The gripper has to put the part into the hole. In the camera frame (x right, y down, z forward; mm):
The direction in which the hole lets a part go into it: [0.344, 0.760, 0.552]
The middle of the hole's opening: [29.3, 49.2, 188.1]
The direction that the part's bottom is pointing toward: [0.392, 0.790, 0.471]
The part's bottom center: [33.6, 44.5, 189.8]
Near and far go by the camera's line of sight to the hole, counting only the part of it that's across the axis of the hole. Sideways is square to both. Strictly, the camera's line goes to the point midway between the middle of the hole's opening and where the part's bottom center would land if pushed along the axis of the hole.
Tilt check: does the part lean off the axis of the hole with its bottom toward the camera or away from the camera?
toward
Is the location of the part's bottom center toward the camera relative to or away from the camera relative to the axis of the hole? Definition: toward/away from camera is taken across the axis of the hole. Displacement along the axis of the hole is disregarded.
away
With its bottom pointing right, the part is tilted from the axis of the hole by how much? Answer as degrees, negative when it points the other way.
2
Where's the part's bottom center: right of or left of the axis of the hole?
right
